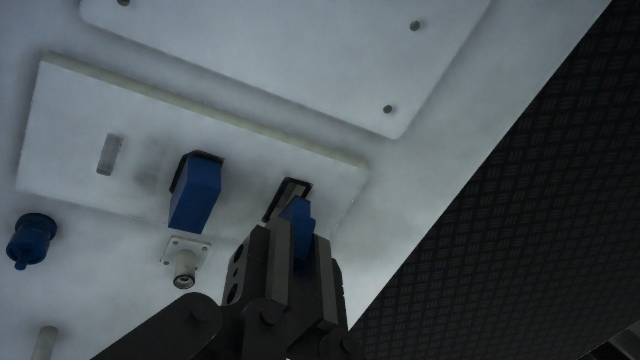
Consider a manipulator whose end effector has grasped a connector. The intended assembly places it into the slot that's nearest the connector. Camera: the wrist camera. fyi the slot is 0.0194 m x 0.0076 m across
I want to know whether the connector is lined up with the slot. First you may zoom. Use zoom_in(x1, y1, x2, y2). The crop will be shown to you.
zoom_in(240, 160, 340, 260)
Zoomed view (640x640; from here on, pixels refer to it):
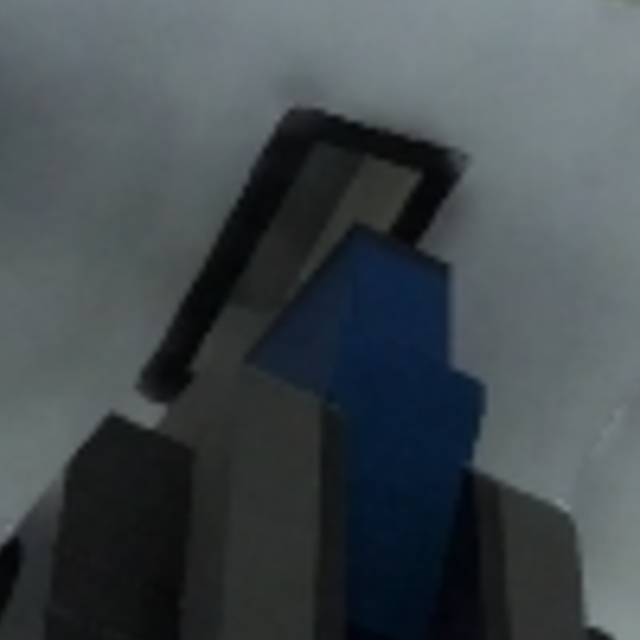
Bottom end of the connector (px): (322,341)
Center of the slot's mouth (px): (304,277)
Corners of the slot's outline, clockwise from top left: (316,140), (429,174), (292,405), (182,377)
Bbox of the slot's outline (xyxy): [182, 140, 429, 405]
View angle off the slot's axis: 40 degrees
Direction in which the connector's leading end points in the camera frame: [-0.02, -0.62, 0.78]
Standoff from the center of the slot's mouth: 0.78 cm

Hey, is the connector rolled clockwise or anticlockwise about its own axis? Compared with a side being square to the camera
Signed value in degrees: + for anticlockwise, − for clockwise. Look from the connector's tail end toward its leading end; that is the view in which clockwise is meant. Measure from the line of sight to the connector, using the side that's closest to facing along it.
-29

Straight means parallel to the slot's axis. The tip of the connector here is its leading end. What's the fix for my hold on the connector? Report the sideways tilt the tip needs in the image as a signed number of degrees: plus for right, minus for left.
-10°

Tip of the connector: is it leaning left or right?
Right.

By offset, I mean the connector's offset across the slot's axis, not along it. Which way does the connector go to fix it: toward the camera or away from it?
Away from the camera, 1.5 mm.

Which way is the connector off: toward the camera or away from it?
Toward the camera, 1.5 mm.
